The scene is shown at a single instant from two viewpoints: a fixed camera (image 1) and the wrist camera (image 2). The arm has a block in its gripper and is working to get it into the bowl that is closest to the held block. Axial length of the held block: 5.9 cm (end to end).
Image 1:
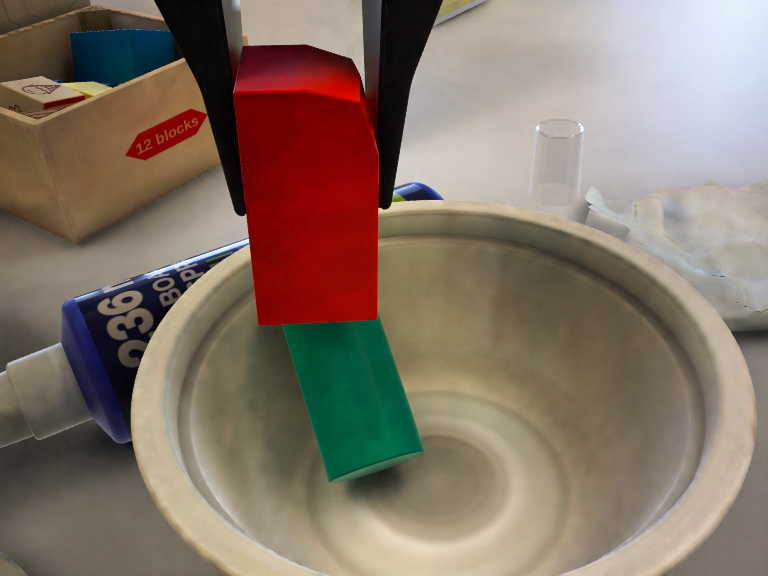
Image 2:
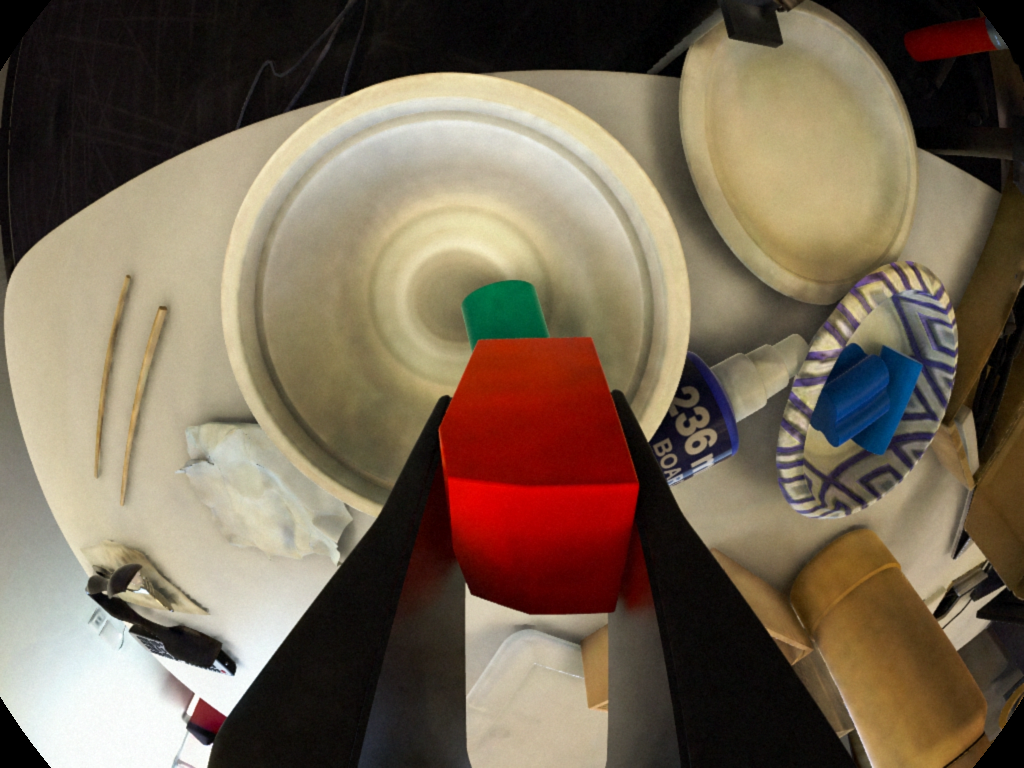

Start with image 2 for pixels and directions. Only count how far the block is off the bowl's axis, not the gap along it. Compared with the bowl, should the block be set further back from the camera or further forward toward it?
Further forward
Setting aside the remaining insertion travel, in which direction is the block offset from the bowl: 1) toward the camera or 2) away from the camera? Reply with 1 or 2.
2
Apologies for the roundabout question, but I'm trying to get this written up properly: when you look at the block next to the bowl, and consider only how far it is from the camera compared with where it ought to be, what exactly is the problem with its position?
It's too far from the camera
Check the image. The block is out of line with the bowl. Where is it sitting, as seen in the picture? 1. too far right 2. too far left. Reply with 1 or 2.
1
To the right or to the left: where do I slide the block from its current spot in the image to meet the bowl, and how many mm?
To the left, 30.8 mm
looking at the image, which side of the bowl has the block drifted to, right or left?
right
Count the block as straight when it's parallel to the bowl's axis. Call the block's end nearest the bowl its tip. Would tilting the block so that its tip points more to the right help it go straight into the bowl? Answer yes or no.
no
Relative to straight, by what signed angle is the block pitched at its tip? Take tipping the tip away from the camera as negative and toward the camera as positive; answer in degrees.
+2°
